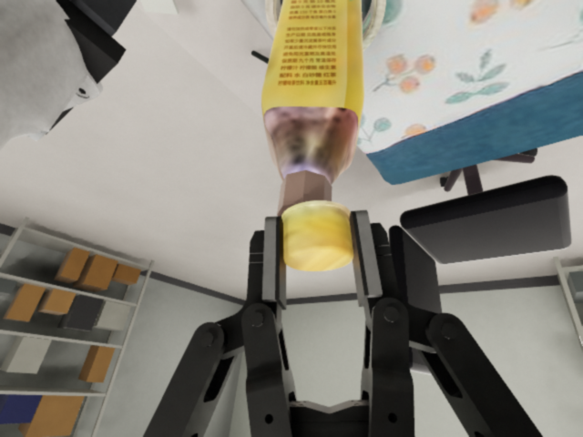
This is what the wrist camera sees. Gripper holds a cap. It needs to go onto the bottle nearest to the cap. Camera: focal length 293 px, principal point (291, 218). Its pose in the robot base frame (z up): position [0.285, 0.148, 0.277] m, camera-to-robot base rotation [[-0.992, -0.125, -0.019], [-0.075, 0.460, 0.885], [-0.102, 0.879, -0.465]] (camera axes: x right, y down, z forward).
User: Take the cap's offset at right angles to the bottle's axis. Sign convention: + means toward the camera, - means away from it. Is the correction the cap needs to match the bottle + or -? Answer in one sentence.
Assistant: The correction is -.

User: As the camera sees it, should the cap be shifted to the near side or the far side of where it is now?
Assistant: the far side

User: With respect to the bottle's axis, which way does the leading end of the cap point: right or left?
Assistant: Left

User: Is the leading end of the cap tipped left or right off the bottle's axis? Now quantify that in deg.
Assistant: 7° left

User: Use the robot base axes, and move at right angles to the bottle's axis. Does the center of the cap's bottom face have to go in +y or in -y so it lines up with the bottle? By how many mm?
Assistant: 7 mm +y

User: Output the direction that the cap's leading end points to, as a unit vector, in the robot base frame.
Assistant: [0.13, -0.02, -0.99]

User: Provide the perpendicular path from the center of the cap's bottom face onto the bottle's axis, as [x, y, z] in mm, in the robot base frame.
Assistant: [5.3, 7.2, 0.0]

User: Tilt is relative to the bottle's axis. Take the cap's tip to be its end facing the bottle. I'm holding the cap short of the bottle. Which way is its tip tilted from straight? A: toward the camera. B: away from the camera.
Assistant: A

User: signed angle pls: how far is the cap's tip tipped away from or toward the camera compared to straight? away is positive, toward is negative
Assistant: -2°
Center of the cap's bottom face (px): (315, 217)
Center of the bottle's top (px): (303, 216)
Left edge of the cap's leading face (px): (281, 218)
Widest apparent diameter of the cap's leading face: 69 px
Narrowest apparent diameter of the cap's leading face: 31 px
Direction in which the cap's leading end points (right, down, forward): [-0.03, -0.89, 0.45]
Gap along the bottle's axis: 4 mm
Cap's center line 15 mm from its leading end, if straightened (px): (313, 246)
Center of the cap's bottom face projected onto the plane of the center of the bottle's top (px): (316, 210)
